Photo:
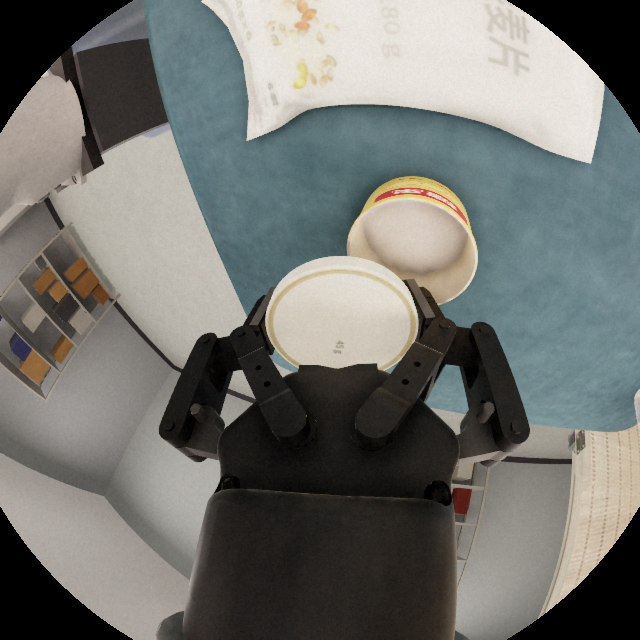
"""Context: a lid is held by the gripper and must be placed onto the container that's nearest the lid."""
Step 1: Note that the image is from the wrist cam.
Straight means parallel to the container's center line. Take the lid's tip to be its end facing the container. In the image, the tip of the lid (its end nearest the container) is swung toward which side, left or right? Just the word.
left
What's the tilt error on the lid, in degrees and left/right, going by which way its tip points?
14° left
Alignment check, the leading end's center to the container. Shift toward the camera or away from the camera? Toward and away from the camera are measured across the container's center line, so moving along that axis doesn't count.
toward
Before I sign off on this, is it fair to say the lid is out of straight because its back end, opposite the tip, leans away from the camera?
No
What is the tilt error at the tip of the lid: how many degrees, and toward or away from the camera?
11° away from the camera
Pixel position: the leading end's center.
[341, 322]
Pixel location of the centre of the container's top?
[411, 260]
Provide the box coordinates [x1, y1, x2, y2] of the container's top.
[347, 197, 477, 308]
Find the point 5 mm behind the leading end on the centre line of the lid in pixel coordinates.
[341, 328]
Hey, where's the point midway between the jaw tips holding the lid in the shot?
[343, 291]
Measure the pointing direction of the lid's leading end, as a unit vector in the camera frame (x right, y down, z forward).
[0.09, -0.66, 0.75]
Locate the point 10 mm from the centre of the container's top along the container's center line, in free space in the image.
[409, 272]
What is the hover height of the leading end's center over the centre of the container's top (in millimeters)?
34.5
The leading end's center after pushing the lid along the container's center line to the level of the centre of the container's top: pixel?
[358, 279]
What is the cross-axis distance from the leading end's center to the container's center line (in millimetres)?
35.1
